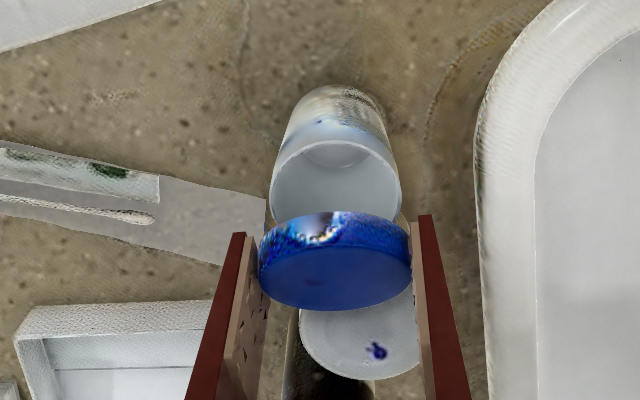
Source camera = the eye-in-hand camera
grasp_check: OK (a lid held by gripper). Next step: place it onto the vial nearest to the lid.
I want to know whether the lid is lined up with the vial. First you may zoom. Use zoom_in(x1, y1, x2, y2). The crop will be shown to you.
zoom_in(250, 70, 520, 340)
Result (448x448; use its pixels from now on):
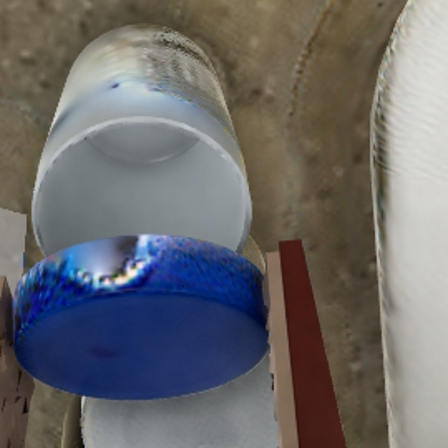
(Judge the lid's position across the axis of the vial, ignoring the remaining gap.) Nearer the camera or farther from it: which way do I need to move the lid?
Nearer the camera.
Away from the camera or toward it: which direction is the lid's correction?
Toward the camera.
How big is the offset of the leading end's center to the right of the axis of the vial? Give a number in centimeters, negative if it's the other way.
-0.01
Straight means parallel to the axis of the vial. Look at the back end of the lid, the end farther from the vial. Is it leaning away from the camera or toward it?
Away
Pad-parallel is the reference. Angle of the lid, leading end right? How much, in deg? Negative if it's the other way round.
-1
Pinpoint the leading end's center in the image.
[140, 298]
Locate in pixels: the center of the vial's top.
[141, 218]
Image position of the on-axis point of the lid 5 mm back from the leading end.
[141, 326]
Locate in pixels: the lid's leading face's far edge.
[136, 351]
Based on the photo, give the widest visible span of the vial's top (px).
221 px
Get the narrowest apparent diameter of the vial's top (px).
190 px
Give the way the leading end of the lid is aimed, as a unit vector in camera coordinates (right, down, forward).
[-0.03, -0.85, 0.52]
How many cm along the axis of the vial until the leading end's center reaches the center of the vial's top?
1.24 cm
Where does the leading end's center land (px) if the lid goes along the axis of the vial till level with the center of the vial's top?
[140, 257]
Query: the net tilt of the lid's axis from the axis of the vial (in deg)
29 degrees
